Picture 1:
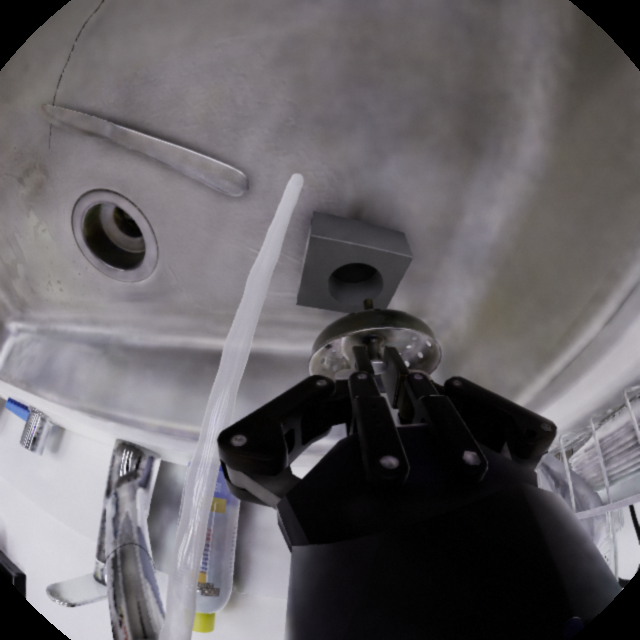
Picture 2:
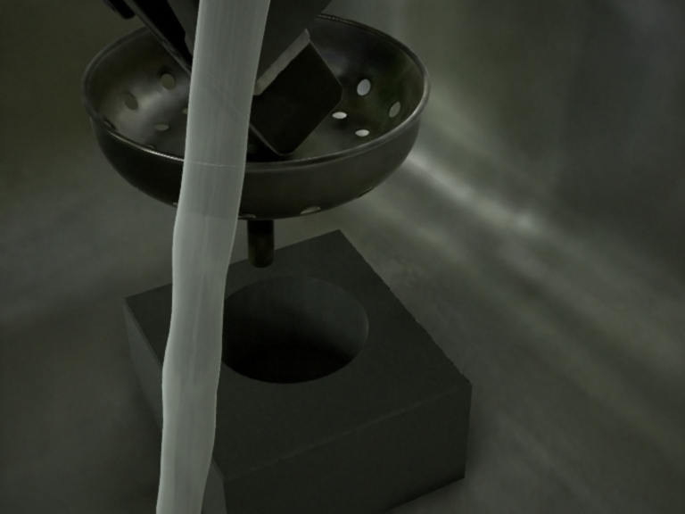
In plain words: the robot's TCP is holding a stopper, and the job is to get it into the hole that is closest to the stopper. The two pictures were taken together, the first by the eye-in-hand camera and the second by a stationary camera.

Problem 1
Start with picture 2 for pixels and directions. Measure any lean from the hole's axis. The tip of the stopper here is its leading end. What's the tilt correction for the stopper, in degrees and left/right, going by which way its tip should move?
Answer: 2° right
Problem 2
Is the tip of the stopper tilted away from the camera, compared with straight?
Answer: No
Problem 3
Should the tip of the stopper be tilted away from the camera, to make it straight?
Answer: Yes
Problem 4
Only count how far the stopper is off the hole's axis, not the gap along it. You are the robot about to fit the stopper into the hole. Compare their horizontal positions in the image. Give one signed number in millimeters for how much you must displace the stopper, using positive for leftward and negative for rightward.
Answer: -5.9 mm
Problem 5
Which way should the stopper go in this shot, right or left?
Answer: It should go right.
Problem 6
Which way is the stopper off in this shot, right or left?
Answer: It's off to the left.
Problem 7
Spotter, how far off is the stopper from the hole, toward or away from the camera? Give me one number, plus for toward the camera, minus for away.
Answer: -4.8 mm
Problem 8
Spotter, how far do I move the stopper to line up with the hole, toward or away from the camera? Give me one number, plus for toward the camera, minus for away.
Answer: +4.8 mm
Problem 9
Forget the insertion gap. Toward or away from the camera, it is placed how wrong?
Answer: Too far away from the camera
